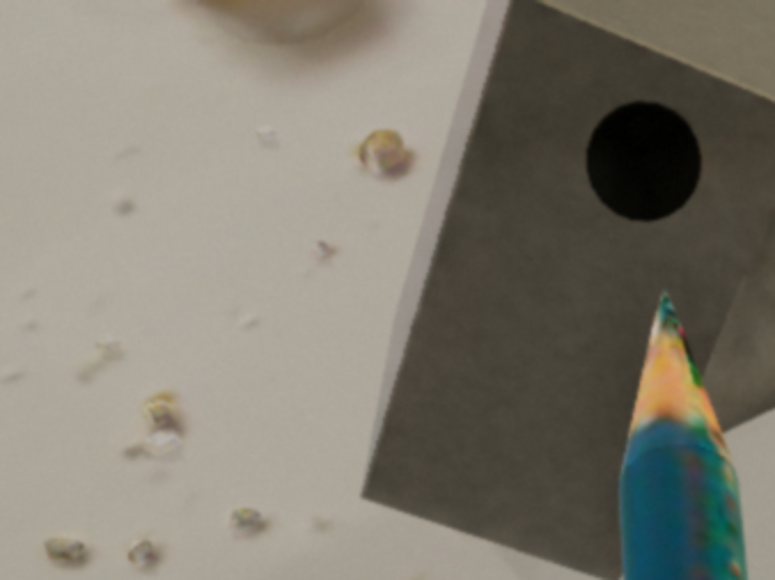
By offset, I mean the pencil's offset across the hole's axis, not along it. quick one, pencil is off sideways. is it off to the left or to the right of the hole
to the right
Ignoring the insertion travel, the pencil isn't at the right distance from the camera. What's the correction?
Move it farther from the camera.
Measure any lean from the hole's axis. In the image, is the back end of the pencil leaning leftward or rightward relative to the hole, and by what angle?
Rightward, 2°
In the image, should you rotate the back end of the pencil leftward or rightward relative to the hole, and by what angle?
Leftward, 2°
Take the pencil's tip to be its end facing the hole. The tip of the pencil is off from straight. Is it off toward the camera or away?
toward
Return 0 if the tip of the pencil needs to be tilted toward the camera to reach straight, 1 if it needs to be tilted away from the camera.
1
